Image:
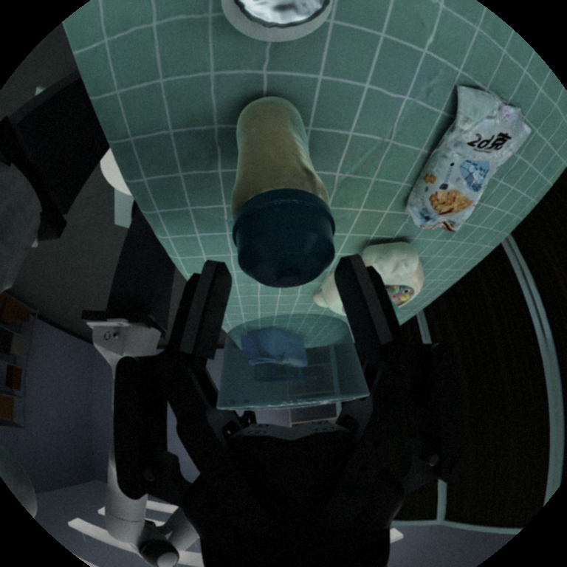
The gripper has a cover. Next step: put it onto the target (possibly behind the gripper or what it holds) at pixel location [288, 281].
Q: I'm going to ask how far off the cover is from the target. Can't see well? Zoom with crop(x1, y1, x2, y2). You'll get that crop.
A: crop(160, 230, 370, 440)
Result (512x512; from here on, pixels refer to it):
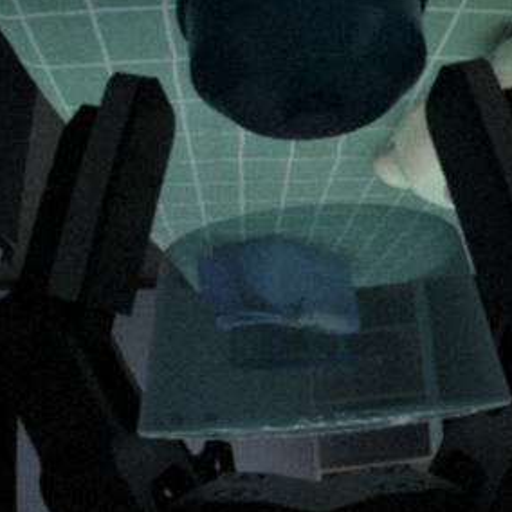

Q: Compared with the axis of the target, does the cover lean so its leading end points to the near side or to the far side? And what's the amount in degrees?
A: Far side, 4°

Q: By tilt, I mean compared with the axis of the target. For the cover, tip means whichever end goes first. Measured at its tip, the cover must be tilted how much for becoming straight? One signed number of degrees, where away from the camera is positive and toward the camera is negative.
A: -4°

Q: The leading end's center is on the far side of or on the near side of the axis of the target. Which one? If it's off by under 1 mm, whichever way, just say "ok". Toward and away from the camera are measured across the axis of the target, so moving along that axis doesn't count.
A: Far side

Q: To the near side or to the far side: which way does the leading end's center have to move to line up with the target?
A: Near side

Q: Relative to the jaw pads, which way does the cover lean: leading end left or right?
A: Left

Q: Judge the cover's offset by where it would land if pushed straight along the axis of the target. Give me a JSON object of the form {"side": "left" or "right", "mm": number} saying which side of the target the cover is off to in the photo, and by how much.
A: {"side": "left", "mm": 2.5}

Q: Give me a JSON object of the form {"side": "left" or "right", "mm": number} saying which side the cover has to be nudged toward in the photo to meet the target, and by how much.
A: {"side": "right", "mm": 2.5}
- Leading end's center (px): x=311, y=264
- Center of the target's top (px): x=314, y=125
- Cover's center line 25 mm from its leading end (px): x=325, y=421
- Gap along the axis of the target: 23.4 mm
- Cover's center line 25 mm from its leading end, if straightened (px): x=324, y=421
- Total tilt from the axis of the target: 4°
